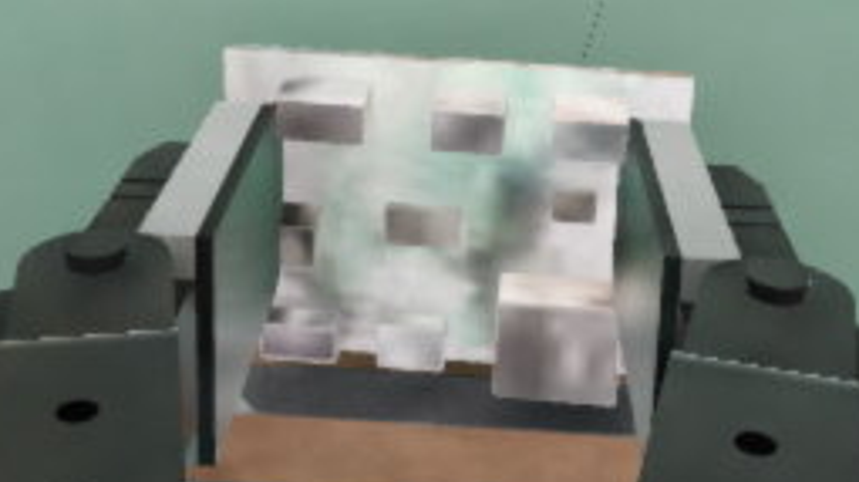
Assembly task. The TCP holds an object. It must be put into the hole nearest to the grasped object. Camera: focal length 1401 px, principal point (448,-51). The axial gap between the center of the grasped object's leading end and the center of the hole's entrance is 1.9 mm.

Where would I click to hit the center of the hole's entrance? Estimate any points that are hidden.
(444,399)

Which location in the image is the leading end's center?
(443,374)

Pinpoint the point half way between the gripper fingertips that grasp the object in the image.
(446,214)

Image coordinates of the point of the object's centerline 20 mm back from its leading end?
(448,222)

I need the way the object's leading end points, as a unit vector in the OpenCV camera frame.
[-0.03, 0.95, 0.32]

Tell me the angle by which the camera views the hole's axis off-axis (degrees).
64

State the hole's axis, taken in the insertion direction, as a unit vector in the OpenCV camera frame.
[-0.02, 0.99, 0.15]

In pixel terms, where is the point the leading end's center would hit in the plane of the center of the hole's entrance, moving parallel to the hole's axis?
(443,389)

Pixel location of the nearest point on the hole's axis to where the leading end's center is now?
(444,383)

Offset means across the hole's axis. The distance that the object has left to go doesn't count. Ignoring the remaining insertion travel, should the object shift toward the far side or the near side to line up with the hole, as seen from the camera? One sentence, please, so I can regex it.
It should shift toward the near side.

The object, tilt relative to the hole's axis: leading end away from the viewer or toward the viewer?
Away
